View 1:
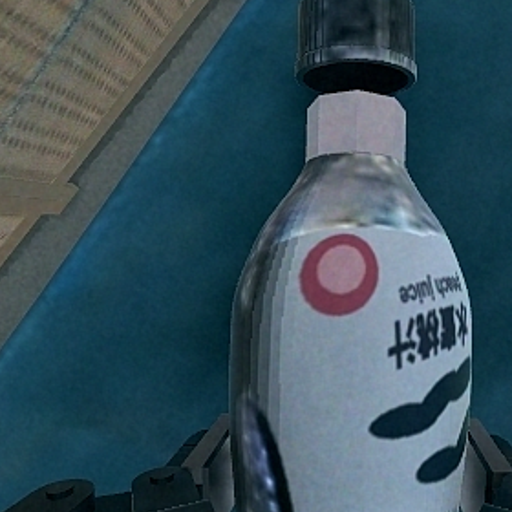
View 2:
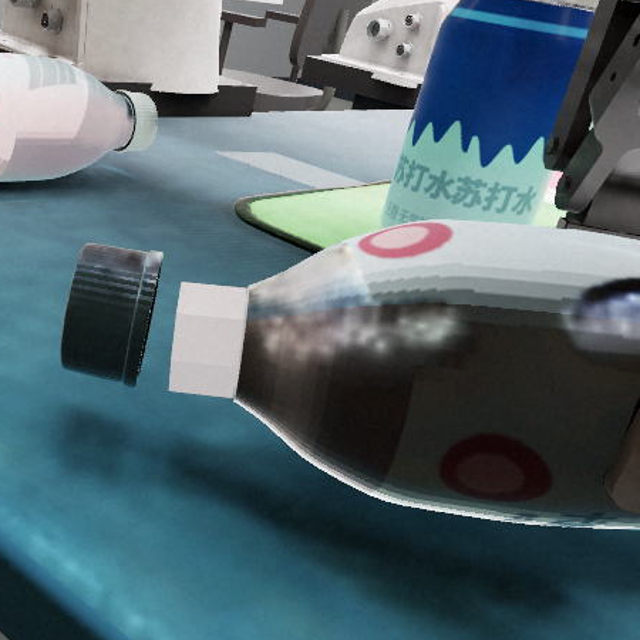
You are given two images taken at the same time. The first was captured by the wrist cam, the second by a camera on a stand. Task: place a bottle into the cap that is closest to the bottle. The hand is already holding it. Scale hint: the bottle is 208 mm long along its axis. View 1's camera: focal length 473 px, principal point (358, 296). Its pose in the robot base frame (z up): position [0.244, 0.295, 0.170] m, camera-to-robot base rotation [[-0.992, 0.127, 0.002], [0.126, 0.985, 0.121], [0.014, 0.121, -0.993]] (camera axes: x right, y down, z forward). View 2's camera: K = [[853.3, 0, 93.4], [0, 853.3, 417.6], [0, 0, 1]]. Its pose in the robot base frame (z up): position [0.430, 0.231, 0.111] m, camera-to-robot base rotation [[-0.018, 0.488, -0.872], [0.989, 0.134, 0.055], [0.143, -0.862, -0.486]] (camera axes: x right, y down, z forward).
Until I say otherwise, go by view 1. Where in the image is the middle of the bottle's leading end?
(356, 110)

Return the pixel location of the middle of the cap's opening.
(355, 81)

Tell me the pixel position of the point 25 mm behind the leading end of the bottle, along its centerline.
(354, 198)

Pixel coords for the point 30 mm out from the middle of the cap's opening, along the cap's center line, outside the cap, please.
(355, 191)

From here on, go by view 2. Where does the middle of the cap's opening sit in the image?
(149, 321)

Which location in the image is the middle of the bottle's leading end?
(175, 336)

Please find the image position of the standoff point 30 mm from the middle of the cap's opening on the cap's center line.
(271, 344)

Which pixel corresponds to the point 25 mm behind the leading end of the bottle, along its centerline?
(279, 348)

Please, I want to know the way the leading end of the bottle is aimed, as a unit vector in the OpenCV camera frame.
[-0.98, -0.12, 0.12]

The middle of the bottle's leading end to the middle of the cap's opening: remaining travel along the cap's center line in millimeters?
7 mm

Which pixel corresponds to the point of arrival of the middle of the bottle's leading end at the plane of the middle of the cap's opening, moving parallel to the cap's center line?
(147, 331)

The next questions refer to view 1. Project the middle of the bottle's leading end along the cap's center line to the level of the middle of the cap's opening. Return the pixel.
(356, 84)

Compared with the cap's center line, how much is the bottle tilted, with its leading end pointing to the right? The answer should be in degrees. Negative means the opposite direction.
+0.9

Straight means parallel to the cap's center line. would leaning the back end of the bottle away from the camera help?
yes

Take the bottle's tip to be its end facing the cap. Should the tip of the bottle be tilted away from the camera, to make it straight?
No

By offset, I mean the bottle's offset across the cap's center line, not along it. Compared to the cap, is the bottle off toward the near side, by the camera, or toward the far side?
Toward the far side, 3 mm.

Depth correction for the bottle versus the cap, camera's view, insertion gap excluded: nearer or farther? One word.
nearer

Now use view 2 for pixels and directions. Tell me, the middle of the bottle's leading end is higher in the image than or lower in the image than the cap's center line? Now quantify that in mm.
2 mm lower

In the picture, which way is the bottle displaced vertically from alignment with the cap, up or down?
Down
